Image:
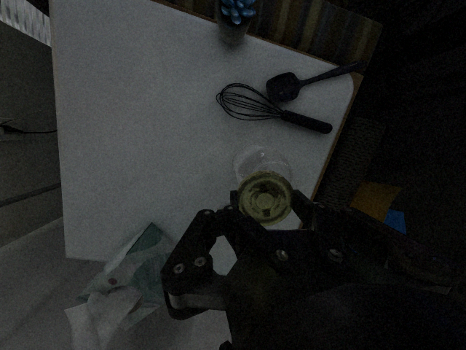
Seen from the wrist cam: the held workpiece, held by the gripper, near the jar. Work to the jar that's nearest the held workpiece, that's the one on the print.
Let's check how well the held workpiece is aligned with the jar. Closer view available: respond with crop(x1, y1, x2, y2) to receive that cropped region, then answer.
crop(200, 120, 340, 260)
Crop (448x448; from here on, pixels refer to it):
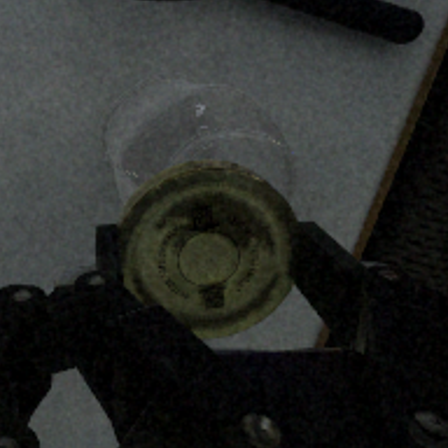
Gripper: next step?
Swing the held workpiece's back end 4 degrees right, pivoting on its leading end. Move the held workpiece 19.2 mm right and 9.0 mm up in the image. Then push it straight on.
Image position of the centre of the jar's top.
(239, 207)
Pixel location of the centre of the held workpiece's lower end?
(201, 246)
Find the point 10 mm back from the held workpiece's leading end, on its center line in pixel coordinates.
(207, 258)
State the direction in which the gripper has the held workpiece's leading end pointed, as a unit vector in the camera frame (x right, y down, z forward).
[-0.01, -0.29, 0.96]
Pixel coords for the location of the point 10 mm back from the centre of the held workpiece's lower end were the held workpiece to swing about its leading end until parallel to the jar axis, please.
(209, 258)
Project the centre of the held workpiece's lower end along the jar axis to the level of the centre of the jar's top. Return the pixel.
(190, 229)
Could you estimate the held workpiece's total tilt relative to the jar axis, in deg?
4 degrees
